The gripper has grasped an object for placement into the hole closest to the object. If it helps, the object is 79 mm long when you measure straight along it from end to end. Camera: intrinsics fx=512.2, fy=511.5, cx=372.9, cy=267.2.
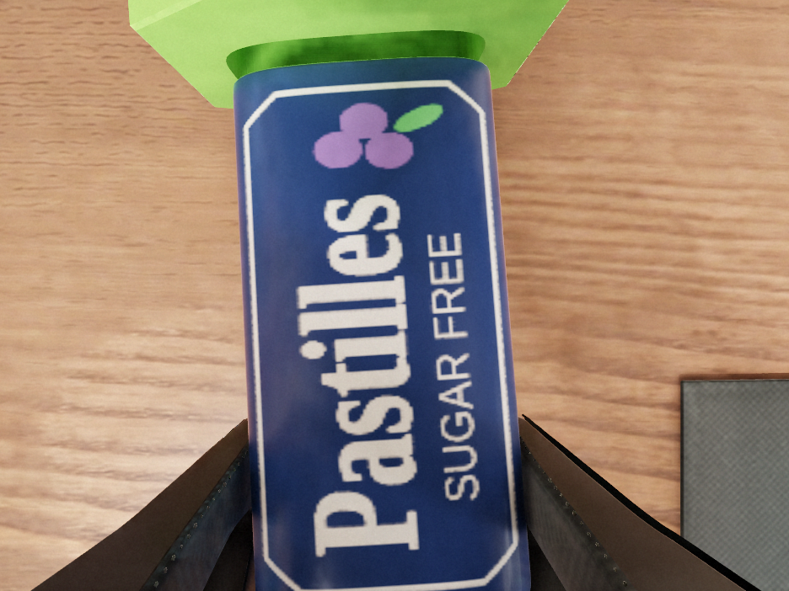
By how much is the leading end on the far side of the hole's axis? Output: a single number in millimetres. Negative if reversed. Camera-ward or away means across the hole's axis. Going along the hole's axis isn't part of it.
-1.6
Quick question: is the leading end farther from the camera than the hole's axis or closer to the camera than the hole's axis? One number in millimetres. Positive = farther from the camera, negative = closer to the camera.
-1.6
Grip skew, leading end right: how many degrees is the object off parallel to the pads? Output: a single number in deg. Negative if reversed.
-2.3
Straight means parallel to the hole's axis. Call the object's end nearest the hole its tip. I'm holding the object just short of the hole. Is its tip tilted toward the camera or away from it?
Away from the camera.
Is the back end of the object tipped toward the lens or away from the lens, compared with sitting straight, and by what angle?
Toward the lens, 4.3°
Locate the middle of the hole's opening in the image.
(356,63)
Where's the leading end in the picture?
(361,87)
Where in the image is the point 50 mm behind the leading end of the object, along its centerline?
(380,392)
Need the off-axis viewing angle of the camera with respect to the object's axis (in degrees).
66.7°
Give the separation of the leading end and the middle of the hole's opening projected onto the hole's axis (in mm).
4.6 mm
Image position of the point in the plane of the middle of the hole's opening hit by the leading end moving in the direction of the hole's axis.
(360,59)
